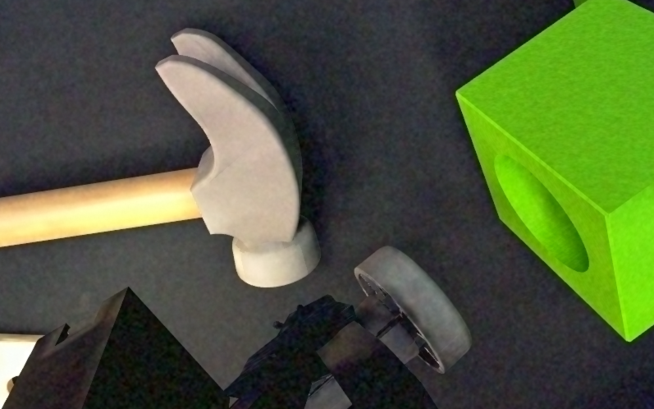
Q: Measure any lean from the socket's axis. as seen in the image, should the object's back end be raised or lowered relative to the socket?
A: it should be raised.

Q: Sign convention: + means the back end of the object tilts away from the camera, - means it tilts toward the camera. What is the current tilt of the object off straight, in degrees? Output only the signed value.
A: -7

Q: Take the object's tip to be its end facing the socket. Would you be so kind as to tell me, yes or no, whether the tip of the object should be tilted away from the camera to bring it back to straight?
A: No

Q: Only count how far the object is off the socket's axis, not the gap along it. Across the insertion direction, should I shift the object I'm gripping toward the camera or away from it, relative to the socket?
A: I should shift it toward the camera.
